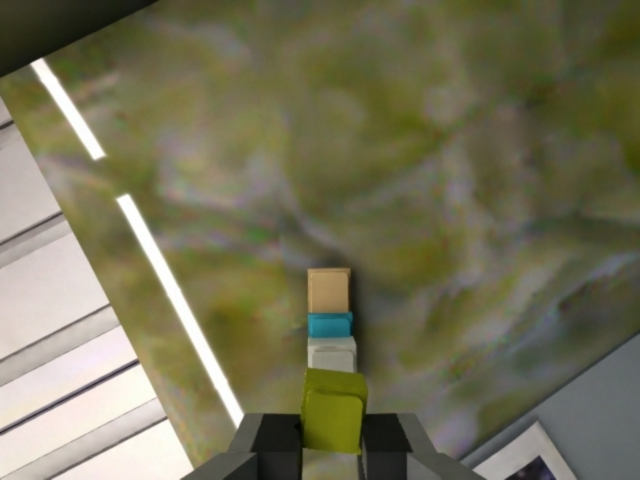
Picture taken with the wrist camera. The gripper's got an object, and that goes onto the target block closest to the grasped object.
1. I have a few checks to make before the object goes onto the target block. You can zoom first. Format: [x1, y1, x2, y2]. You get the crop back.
[250, 270, 430, 450]
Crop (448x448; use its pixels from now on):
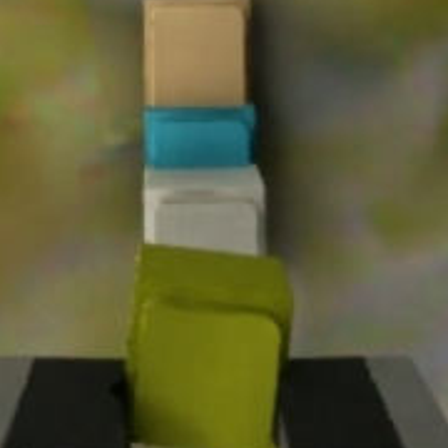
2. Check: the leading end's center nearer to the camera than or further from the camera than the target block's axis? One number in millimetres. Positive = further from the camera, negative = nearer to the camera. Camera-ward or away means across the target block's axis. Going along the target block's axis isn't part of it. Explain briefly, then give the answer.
Leading end at x=202, y=320, target block at x=206, y=286
Gap along the axis ≈ 13.0 mm
Pushed straight on, it lands at x=198, y=268
Its miss has a component of 18.5 px nearer to the camera
Scale that way ≈ 7.86 px/mm
Offset = 18.5 / 7.86 = 2.4 mm
Final answer: -2.4
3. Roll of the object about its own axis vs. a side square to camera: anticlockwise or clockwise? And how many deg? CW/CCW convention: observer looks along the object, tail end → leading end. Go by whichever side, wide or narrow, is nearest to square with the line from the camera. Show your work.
Across its leading end, its midline runs from x=131, y=312 to x=273, y=329
Square to the camera, that would run from x=131, y=325 to x=274, y=316
So it's rolled about 10° clockwise
Final answer: Clockwise, 10 degrees
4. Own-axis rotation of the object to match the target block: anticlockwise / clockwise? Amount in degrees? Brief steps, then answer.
Across its leading end, its midline runs from x=131, y=312 to x=273, y=329
Matched to the target block, that would run from x=131, y=321 to x=274, y=319
So it's rolled about 8° clockwise
Final answer: Anticlockwise, 8 degrees
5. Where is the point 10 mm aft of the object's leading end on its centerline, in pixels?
x=205, y=373
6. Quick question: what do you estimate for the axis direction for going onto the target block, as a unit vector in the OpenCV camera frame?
[-0.01, 0.01, 1.00]
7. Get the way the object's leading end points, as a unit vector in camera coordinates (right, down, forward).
[0.01, 0.01, 1.00]
